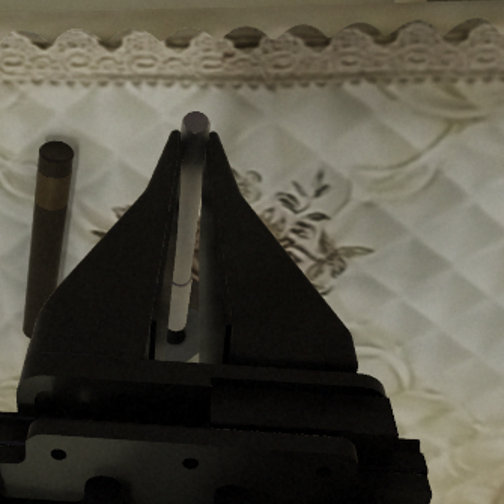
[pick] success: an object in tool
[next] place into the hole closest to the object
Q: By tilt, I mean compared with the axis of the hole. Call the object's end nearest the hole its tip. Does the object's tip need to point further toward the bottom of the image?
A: No
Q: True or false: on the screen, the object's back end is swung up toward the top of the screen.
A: True
